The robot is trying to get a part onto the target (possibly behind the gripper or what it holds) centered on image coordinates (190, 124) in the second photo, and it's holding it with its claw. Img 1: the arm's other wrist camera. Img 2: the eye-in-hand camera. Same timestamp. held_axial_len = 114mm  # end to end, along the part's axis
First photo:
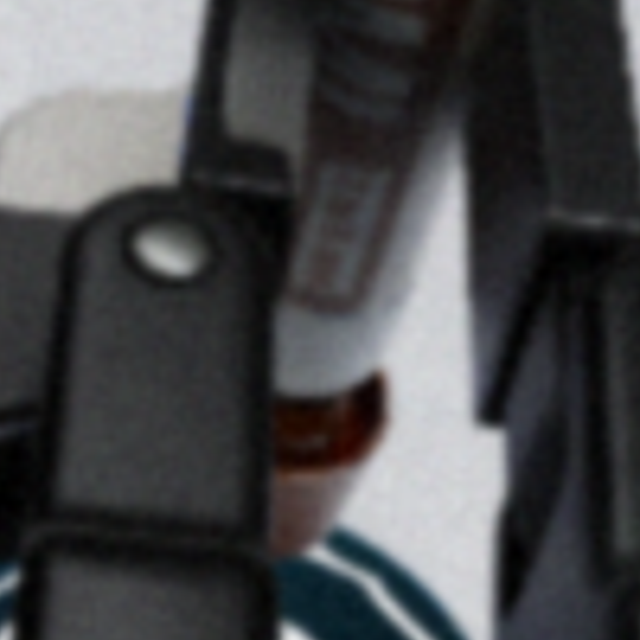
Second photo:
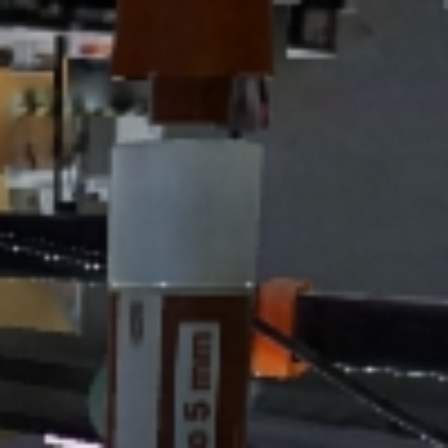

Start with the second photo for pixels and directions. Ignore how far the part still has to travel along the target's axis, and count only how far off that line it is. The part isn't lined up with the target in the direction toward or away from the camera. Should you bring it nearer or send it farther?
Nearer

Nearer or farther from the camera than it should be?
farther

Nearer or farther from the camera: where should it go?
nearer

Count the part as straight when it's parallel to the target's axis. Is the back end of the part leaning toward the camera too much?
Yes

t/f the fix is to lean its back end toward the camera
false

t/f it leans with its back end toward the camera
true
